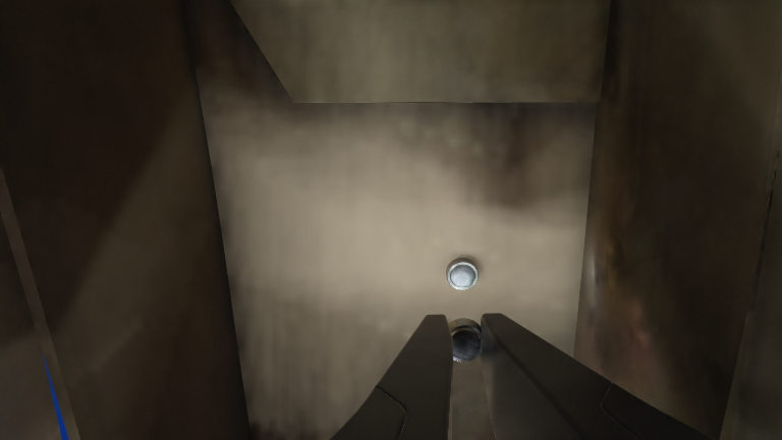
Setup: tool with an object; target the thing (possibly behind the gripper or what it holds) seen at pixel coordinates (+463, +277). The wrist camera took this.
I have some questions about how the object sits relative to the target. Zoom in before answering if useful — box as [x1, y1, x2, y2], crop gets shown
[360, 190, 530, 360]
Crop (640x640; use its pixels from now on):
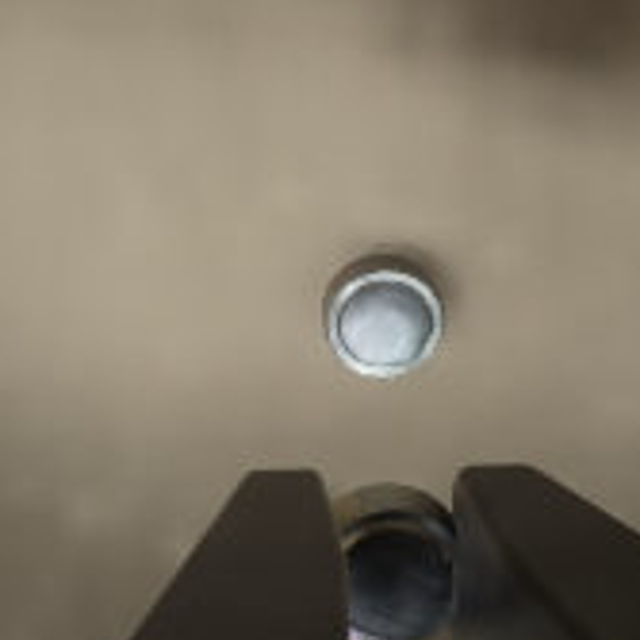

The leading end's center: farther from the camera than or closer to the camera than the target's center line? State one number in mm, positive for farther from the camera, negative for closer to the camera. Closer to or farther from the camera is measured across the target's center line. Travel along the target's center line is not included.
-3.3

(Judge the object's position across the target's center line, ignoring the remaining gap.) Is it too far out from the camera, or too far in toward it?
Too far in toward the camera, 3.3 mm.

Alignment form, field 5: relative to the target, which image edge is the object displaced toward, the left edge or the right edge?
Left edge

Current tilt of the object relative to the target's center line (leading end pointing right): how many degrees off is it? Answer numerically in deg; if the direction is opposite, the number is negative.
-2.3
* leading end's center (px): [383, 553]
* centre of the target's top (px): [385, 328]
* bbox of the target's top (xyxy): [326, 273, 445, 381]
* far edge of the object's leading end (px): [398, 623]
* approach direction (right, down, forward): [0.03, -0.33, 0.95]
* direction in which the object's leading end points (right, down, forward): [0.01, -0.26, 0.97]

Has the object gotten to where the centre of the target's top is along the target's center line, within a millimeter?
no
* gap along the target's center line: 34.2 mm
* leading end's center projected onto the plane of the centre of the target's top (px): [336, 295]
